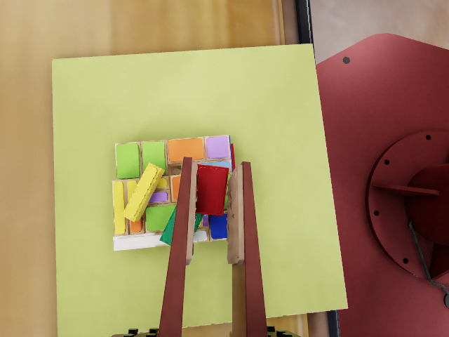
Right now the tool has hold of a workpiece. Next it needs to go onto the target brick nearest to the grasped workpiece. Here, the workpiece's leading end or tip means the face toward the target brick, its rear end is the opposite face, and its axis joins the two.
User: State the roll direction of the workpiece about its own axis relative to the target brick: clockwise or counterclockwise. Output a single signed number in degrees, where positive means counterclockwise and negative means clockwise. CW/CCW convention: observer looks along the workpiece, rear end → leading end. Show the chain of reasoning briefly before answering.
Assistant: Across its leading end, its midline runs from (193, 186) to (223, 189)
Matched to the target brick, that would run from (194, 181) to (222, 194)
So it's rolled about 19° counterclockwise
=> 19

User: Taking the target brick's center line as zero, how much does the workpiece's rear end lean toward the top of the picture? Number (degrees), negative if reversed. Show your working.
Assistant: Leading end at (208, 187)
10 mm back along its center line: (210, 190)
If it were straight, that would be at (208, 187)
The difference has a component of 3.4 px toward the bottom of the picture
At about 2.07 px/mm, that's 3.4 / 2.07 = 1.6 mm
Its rear end leans asin(1.6 / 10) = 9° that way, so its leading end points toward the top of the picture
=> -9

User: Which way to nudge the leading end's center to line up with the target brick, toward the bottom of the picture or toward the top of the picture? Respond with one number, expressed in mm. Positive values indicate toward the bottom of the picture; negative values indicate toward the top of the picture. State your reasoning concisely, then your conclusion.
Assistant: Leading end at (208, 187), target brick at (185, 219)
Gap along the axis ≈ 4.7 mm
Pushed straight on, it lands at (208, 188)
Its miss has a component of 31.2 px toward the top of the picture
Scale that way ≈ 1.88 px/mm
Offset = 31.2 / 1.88 = 16.6 mm
=> 16.6

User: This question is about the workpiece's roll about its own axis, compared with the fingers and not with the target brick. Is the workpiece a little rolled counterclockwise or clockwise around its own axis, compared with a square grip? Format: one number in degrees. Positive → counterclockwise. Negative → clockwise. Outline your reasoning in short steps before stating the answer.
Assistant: Across its leading end, its midline runs from (193, 186) to (223, 189)
Square in the fingers, that would run from (193, 186) to (223, 188)
So it's rolled about 2° clockwise
=> -2
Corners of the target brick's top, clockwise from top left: (186, 188), (209, 199), (184, 251), (160, 239)
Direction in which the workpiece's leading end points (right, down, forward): [-0.14, -0.06, 0.99]
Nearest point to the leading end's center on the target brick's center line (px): (184, 220)
